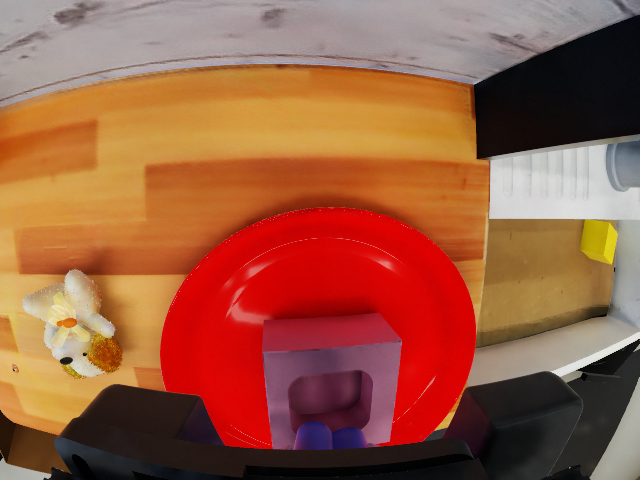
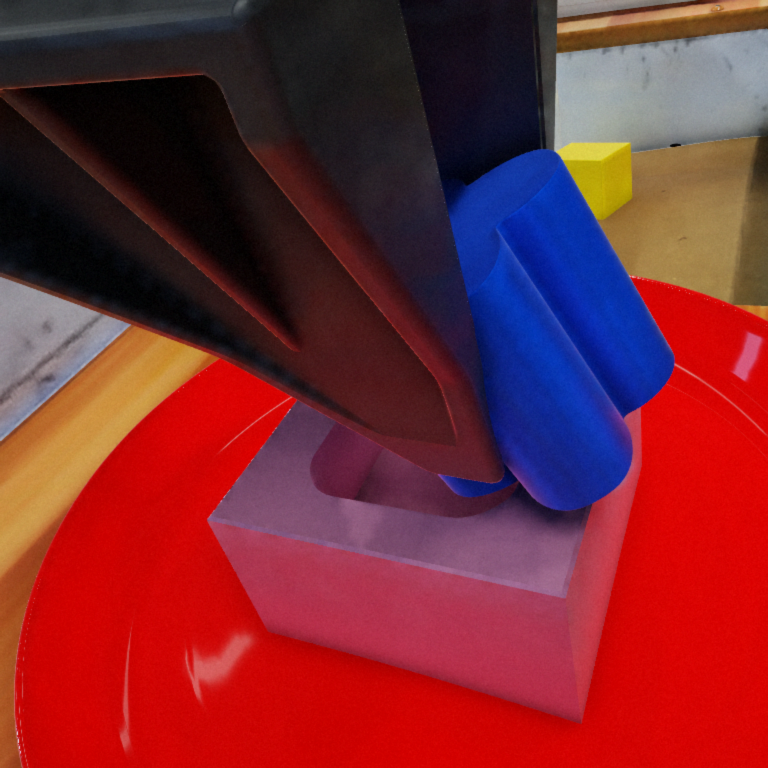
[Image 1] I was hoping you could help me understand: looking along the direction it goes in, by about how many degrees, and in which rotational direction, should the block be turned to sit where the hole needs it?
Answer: 13° counterclockwise

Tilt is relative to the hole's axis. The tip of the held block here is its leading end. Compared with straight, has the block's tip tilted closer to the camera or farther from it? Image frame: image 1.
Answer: Farther from the camera.

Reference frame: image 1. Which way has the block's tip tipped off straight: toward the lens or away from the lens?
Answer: Away from the lens, by 22°.

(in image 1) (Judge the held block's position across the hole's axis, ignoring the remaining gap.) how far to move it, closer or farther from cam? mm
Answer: closer, 25 mm

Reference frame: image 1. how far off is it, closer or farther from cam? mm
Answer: farther, 25 mm

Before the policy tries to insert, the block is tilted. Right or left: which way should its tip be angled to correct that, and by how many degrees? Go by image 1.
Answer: Left, 4 degrees

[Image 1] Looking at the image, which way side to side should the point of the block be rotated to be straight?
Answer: Left

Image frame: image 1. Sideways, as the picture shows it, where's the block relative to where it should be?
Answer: Too far left

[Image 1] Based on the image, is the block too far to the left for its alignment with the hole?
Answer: Yes

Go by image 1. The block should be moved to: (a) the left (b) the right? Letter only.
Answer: b
